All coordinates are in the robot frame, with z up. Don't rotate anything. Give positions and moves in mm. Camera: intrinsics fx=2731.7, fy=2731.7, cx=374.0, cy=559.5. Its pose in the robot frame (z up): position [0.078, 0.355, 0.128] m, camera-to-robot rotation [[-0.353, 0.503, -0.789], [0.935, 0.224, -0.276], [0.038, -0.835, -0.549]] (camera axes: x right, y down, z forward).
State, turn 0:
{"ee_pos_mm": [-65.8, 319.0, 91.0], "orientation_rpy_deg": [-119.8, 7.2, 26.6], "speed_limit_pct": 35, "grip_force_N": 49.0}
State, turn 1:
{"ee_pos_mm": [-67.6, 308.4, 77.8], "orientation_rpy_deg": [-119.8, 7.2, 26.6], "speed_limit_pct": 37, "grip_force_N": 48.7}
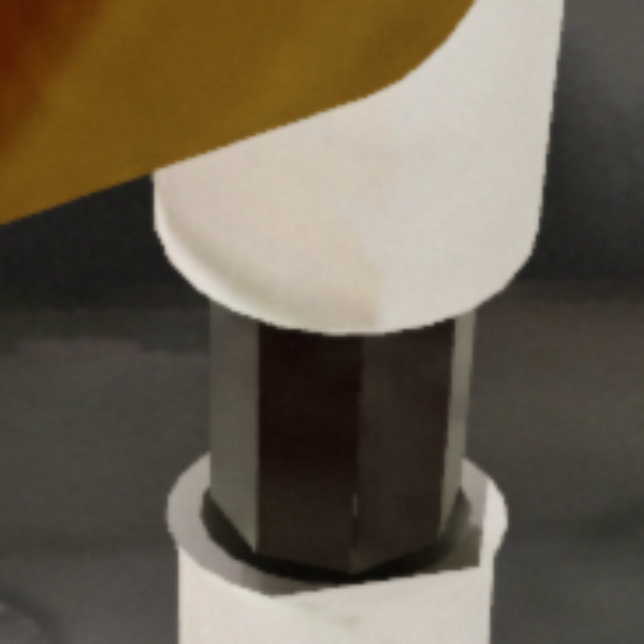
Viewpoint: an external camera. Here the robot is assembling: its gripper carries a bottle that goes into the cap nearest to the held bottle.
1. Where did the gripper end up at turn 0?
[-65.8, 319.0, 91.0]
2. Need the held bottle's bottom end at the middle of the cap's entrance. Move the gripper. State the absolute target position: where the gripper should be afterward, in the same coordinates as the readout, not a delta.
[-67.6, 308.4, 75.9]
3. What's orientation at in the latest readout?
[-119.8, 7.2, 26.6]
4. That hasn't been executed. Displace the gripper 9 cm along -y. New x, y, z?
[-67.6, 218.4, 77.8]
